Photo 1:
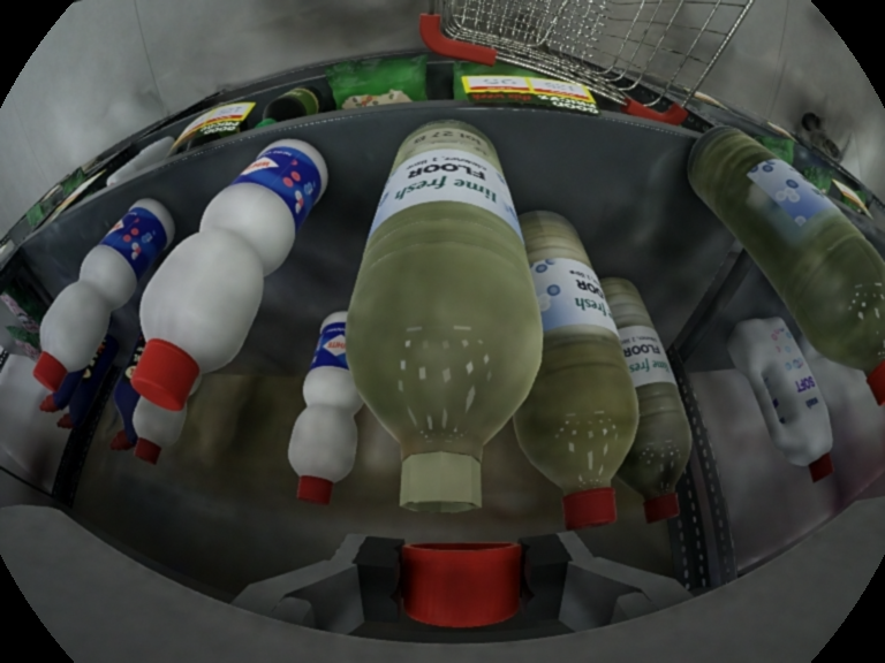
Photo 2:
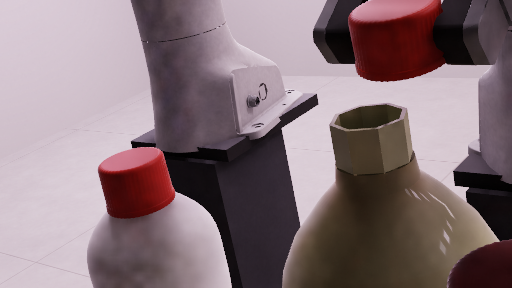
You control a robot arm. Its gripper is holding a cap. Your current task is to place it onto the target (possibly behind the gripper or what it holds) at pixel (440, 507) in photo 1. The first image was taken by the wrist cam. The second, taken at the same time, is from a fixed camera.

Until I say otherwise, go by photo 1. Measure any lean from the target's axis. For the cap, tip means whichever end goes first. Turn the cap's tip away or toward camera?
away
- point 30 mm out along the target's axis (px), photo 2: (353, 24)
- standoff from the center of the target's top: 13 mm
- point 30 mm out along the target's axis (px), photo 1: (437, 600)
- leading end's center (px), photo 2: (403, 61)
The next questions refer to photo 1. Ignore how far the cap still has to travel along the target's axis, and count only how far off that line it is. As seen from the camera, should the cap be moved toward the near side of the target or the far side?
far
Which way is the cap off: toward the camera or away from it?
Toward the camera, 16 mm.
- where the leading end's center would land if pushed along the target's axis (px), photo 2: (408, 100)
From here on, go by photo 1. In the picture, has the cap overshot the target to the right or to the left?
It has overshot to the right.
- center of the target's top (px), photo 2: (367, 116)
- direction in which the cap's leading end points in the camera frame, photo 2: [0.26, 0.87, 0.43]
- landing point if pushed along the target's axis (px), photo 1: (461, 498)
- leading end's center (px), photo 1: (461, 546)
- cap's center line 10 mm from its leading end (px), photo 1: (461, 582)
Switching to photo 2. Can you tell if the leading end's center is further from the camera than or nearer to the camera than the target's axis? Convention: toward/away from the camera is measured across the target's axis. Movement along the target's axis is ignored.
further
